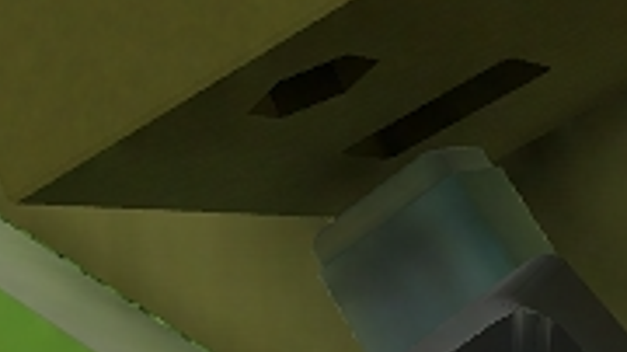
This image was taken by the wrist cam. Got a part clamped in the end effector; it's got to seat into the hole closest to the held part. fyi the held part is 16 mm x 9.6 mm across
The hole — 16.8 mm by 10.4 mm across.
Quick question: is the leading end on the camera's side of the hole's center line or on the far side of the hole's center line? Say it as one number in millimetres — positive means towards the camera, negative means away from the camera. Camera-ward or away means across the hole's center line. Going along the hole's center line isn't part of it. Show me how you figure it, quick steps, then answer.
Leading end at [391, 190], hole at [445, 110]
Gap along the axis ≈ 3.4 mm
Pushed straight in, it lands at [375, 155]
Its miss has a component of 11.9 px away from the camera
Scale that way ≈ 2.81 px/mm
Offset = 11.9 / 2.81 = 4.2 mm
So: -4.2
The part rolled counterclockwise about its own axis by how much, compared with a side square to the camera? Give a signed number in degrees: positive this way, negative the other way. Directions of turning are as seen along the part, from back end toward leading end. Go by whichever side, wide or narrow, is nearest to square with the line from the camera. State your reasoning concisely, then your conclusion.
Across its leading end, its midline runs from [328, 237] to [456, 142]
Square to the camera, that would run from [315, 235] to [467, 145]
So it's rolled about 26° counterclockwise
So: 26
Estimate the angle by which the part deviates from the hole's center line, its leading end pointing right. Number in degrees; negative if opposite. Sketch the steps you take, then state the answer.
Leading end at [391, 190]
10 mm back along its center line: [452, 291]
If it were straight, that would be at [439, 297]
The difference has a component of 14.5 px right
At about 12.0 px/mm, that's 14.5 / 12.0 = 1.2 mm
Its back end leans asin(1.2 / 10) = 7° that way, so its leading end points left
So: -7
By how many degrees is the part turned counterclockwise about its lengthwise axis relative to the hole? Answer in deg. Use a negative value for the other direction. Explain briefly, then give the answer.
Across its leading end, its midline runs from [328, 237] to [456, 142]
Matched to the hole, that would run from [324, 237] to [460, 141]
So it's rolled about 6° counterclockwise
So: 6
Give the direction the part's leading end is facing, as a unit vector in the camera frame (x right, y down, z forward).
[-0.48, -0.82, 0.32]
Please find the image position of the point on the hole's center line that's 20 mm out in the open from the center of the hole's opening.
[549, 332]
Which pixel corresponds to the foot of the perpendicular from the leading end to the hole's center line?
[462, 146]
